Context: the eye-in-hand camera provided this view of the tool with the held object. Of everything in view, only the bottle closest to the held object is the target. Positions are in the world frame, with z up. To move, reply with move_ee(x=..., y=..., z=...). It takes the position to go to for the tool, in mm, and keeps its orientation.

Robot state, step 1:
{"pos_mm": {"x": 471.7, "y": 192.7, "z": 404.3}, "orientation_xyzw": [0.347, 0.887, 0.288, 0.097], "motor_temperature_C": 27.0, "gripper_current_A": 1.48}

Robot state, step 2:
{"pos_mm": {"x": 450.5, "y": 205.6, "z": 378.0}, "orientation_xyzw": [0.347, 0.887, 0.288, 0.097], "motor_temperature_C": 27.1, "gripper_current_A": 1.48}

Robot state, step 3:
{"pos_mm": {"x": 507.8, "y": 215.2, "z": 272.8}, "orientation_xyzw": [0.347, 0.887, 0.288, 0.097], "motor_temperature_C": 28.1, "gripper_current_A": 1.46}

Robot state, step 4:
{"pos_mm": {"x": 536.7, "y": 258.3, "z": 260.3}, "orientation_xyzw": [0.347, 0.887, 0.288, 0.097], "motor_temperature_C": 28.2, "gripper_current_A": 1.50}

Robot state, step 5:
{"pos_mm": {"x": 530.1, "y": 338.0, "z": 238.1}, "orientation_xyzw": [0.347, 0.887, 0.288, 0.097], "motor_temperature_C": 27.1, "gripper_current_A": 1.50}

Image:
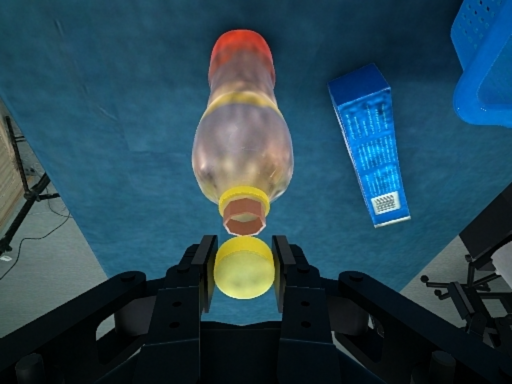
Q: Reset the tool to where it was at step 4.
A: move_ee(x=536.7, y=258.3, z=260.3)
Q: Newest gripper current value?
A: 1.50 A
